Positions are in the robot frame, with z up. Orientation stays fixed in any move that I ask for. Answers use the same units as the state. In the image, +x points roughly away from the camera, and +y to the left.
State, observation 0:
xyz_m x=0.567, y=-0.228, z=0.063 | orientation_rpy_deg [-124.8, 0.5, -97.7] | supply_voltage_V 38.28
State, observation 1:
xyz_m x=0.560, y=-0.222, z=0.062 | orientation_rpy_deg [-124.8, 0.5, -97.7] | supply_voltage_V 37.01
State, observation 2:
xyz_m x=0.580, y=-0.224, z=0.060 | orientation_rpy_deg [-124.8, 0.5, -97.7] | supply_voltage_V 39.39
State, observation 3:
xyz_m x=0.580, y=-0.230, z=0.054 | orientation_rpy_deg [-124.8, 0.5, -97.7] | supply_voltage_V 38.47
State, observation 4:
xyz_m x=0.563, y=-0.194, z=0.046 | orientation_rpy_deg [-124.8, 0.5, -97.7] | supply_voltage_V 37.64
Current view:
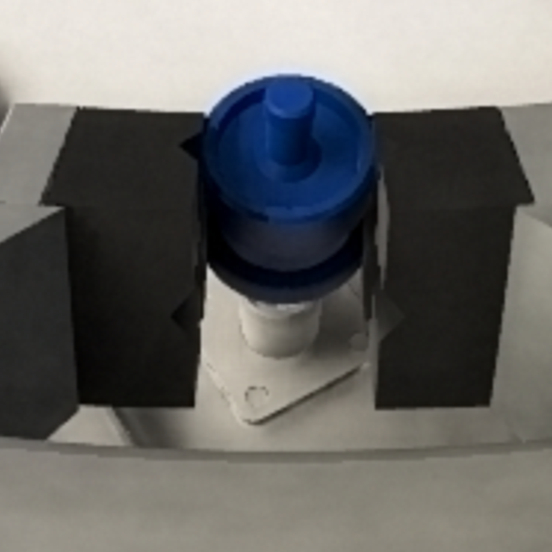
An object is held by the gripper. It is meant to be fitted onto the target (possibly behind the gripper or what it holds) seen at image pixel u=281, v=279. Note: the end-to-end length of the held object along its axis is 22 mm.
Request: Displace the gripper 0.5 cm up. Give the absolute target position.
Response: x=0.563, y=-0.194, z=0.051

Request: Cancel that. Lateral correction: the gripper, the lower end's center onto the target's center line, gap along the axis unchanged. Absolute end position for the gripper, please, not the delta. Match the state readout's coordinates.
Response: x=0.565, y=-0.194, z=0.046

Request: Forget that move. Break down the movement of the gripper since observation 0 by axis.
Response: x=-0.004, y=0.034, z=-0.017

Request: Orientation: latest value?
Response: [-124.8, 0.5, -97.7]
